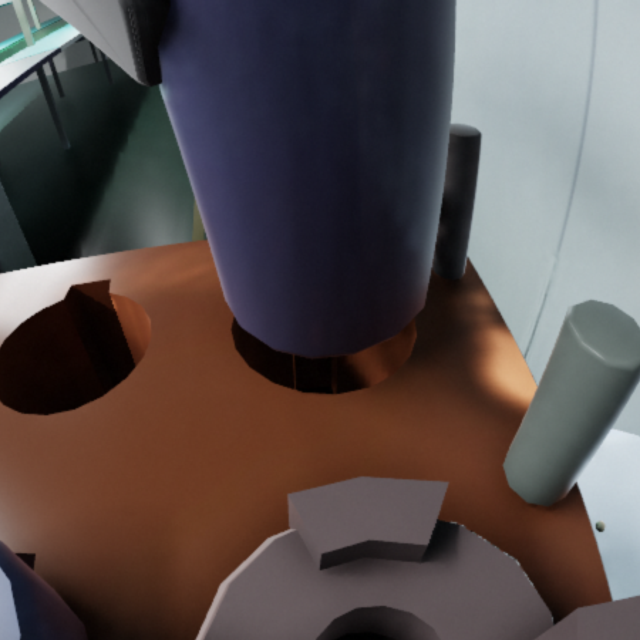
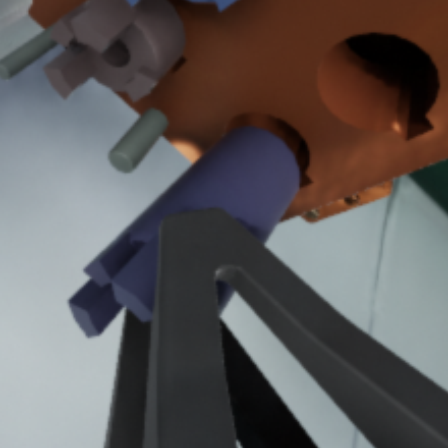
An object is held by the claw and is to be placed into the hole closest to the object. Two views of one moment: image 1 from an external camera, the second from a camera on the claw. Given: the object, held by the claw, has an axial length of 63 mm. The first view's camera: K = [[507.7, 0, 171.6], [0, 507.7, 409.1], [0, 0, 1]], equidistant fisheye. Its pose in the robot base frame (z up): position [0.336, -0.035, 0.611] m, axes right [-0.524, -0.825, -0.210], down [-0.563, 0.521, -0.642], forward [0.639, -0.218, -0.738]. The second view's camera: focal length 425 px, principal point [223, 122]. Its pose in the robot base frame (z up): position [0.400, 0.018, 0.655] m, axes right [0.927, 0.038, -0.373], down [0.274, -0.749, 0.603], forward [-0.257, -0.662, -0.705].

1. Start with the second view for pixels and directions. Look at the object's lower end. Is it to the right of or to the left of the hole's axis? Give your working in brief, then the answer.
Leading end at [256, 165], hole at [269, 153]
Gap along the axis ≈ 7.6 mm
Pushed straight in, it lands at [264, 149]
Its miss has a component of 6.5 px to the left
Scale that way ≈ 3.15 px/mm
Offset = 6.5 / 3.15 = 2.1 mm
Answer: left
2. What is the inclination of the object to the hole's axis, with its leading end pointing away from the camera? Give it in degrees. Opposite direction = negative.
+7
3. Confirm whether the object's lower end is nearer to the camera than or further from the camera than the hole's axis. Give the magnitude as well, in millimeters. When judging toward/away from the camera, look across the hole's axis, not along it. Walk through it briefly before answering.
The second view: leading end at [256, 165], hole at [269, 153]
The first view: leading end at [325, 281], hole at [321, 313]
Let g be the gap along the axis, d the offset away from the second view's camera, and s the offset to the right in the second view
s ≈ -2.1 mm
In the second view it looks 5.1 mm out along the axis: 0.72 g + 0.69 d + 0.01 s = 5.1
In the first view it looks 0.7 mm across the axis (right is positive): 0.84 d - 0.54 s = 0.7
Solving: g = 7.6 mm, d = -0.5 mm
Answer: 0.5 mm nearer
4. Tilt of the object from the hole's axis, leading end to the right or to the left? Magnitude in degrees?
9° right
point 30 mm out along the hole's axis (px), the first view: [312, 128]
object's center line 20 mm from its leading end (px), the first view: [318, 166]
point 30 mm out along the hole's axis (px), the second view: [236, 226]
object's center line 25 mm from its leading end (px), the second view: [216, 215]
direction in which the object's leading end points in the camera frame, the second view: [0.48, -0.44, 0.76]
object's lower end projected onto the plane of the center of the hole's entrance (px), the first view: [326, 322]
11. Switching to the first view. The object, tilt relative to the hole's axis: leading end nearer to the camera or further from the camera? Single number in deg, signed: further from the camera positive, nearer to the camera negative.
+12
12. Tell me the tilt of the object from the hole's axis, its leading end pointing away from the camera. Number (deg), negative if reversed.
+12
